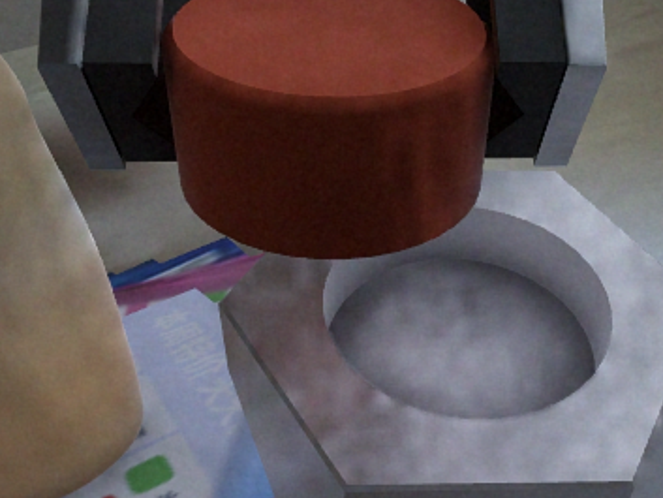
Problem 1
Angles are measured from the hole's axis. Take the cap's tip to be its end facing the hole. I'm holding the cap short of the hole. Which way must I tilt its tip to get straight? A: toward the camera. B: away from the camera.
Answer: B
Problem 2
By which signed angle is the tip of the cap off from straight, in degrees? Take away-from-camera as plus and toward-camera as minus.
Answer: -7.0°
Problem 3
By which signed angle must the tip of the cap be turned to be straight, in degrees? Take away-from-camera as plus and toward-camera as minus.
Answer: +7.0°
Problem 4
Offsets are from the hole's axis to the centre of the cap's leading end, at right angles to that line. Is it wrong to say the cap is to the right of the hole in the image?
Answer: Yes
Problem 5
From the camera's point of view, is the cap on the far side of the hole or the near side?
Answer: The far side
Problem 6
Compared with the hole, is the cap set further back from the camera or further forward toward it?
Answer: Further back
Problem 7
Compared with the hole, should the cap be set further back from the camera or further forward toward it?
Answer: Further forward
